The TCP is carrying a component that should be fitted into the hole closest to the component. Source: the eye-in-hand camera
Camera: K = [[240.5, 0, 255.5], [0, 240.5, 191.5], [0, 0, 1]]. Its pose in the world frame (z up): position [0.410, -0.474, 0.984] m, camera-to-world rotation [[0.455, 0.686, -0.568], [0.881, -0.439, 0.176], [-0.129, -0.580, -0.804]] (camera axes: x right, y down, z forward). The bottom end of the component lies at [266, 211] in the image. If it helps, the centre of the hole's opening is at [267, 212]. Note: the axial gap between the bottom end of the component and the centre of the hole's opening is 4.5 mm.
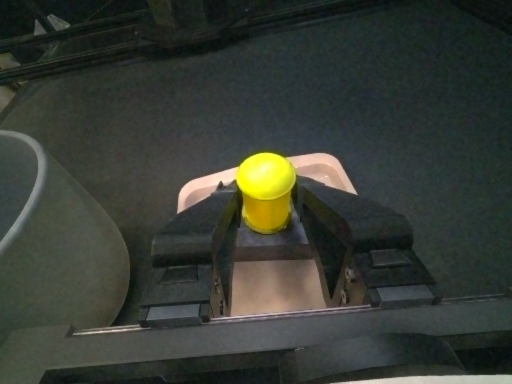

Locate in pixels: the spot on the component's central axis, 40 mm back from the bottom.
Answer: [265, 176]

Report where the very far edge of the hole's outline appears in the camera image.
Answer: [263, 192]

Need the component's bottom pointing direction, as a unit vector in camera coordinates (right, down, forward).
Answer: [0.05, 0.57, 0.82]

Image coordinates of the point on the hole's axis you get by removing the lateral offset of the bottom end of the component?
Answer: [266, 209]

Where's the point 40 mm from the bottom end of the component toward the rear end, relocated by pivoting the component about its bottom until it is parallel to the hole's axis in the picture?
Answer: [260, 175]

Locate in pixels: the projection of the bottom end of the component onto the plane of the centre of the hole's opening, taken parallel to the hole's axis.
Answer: [267, 214]

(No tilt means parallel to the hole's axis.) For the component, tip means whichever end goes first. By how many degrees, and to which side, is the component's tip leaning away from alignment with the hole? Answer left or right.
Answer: 4.3 degrees, left

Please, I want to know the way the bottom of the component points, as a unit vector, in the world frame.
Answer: [-0.06, -0.06, -1.00]

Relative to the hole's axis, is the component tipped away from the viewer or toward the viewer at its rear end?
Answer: toward

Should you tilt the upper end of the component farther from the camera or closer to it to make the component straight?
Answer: farther

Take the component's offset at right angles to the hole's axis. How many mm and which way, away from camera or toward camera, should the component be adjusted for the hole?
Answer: 2.0 mm away from the camera.

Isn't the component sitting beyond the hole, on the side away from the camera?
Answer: No

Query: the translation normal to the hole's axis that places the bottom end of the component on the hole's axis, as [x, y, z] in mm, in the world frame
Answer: [-1.8, 0.9, 0.0]

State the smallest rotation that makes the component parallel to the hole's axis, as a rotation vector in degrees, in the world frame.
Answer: [3, -3, 0]
